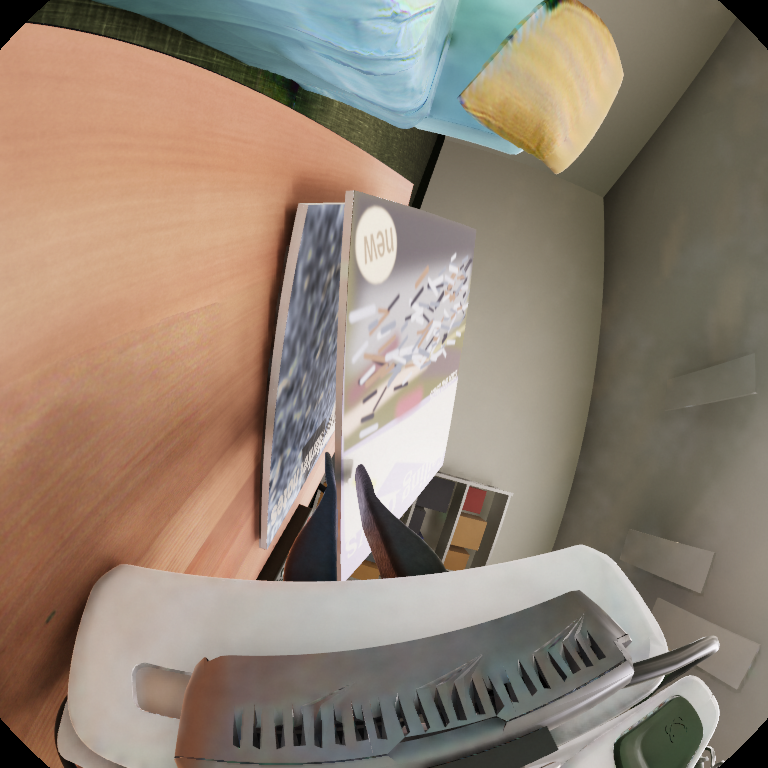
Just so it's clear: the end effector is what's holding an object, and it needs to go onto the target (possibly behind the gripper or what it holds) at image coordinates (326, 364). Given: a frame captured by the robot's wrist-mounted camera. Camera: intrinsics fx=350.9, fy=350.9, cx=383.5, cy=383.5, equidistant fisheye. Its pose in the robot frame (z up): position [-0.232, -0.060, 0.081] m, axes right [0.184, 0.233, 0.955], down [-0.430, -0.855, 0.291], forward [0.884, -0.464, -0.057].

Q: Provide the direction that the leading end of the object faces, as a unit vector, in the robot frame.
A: [0.34, -0.19, -0.92]
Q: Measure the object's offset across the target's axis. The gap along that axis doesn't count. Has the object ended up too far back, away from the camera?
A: No
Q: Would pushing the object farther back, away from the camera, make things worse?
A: No
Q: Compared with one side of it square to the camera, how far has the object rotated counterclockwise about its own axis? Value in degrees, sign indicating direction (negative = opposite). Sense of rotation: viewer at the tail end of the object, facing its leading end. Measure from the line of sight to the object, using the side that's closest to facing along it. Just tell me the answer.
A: 25
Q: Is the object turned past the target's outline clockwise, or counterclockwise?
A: clockwise
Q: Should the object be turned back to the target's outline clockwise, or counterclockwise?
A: counterclockwise
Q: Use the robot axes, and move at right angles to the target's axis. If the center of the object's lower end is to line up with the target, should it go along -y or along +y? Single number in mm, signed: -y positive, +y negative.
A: 11.1
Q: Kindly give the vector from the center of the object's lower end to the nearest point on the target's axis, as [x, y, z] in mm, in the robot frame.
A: [17.5, -11.1, 0.0]
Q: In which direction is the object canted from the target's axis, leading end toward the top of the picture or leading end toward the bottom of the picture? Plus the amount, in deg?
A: 1° down
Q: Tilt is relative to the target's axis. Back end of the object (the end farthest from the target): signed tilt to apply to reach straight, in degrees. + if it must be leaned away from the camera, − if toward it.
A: 23°
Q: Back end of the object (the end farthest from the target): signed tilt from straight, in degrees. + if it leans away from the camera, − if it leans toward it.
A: -23°
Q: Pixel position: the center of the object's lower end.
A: (413, 388)
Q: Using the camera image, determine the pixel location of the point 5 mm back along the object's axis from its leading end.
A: (419, 390)
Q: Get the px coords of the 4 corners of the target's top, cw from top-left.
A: (304, 183), (386, 204), (336, 427), (267, 553)
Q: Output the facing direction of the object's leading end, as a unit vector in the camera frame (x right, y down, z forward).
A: [-0.86, -0.25, 0.44]
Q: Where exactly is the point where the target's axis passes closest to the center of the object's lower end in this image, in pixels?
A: (412, 390)
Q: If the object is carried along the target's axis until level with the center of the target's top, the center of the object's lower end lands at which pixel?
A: (321, 360)
